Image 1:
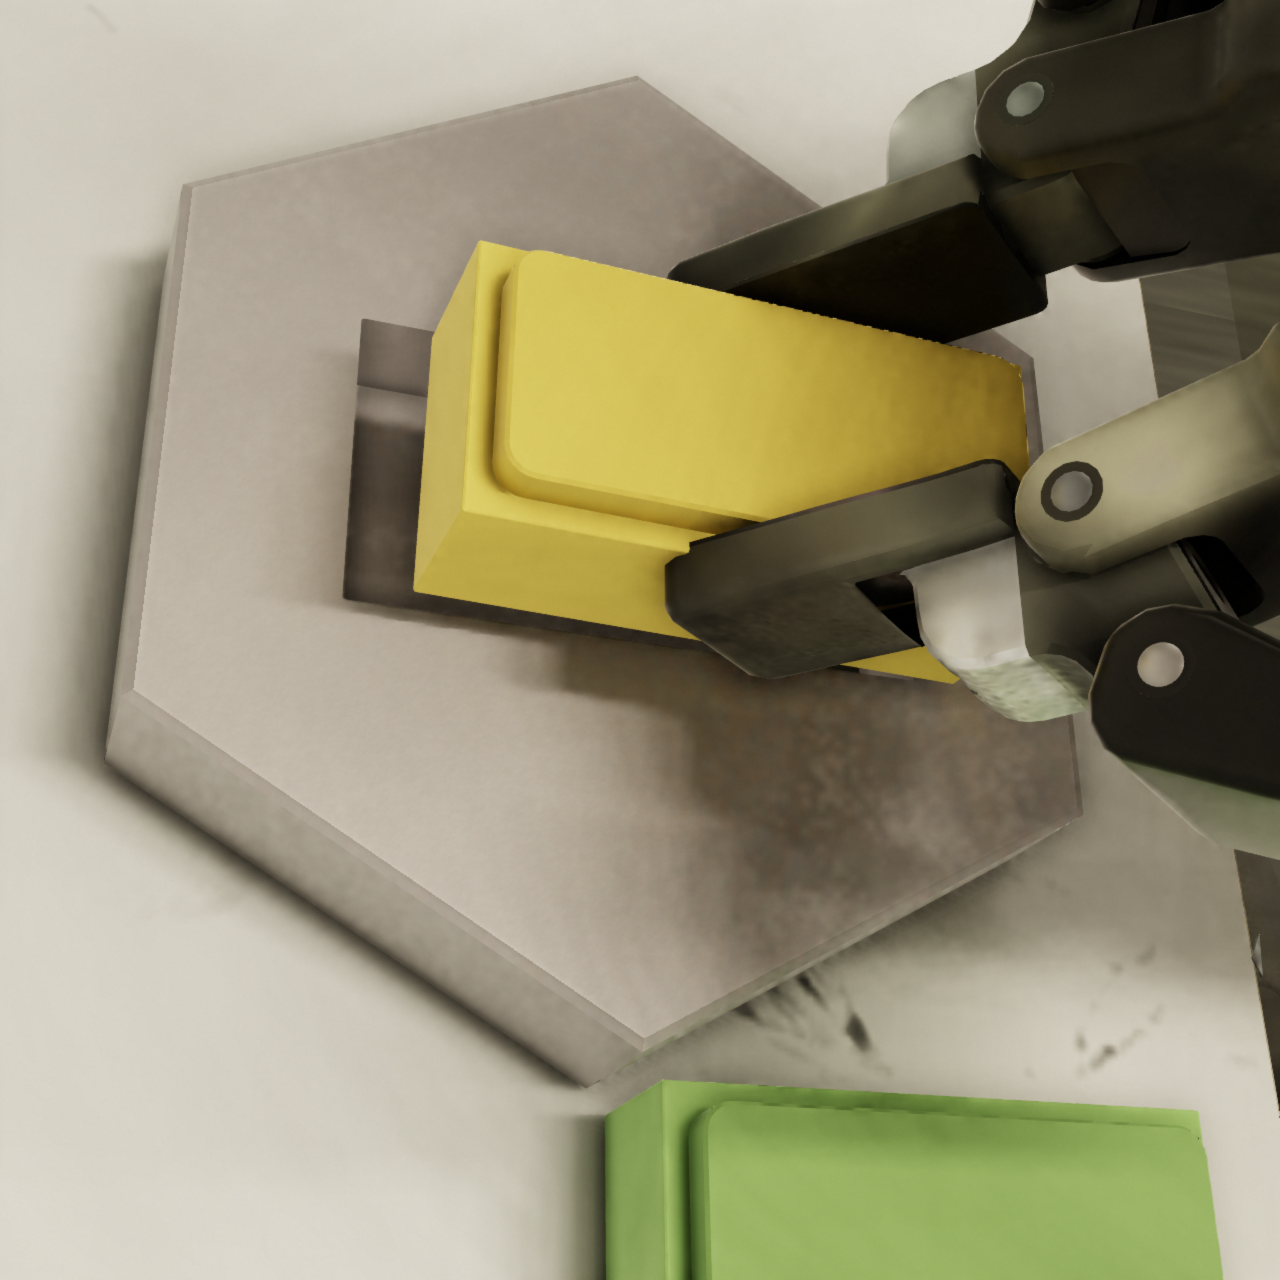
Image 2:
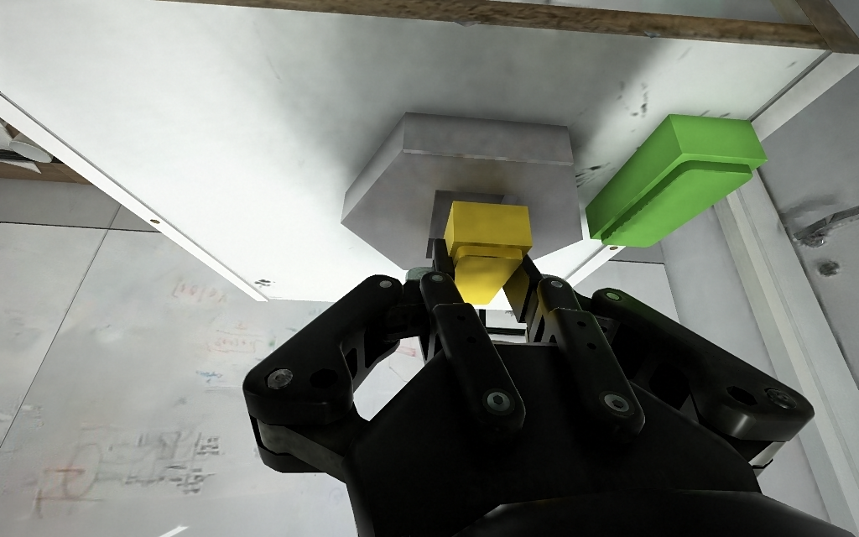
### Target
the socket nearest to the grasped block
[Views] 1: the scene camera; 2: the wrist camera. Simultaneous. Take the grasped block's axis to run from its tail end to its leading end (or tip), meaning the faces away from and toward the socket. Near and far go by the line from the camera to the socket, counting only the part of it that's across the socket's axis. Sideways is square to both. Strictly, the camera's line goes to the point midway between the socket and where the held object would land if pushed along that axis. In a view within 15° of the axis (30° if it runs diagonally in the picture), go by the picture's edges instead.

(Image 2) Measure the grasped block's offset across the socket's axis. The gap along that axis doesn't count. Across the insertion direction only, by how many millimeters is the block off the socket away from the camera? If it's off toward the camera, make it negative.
-3.3 mm
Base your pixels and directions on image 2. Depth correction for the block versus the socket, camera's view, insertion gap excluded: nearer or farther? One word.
farther
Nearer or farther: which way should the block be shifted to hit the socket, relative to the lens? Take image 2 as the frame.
Farther
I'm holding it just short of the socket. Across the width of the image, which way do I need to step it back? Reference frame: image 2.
To the left.
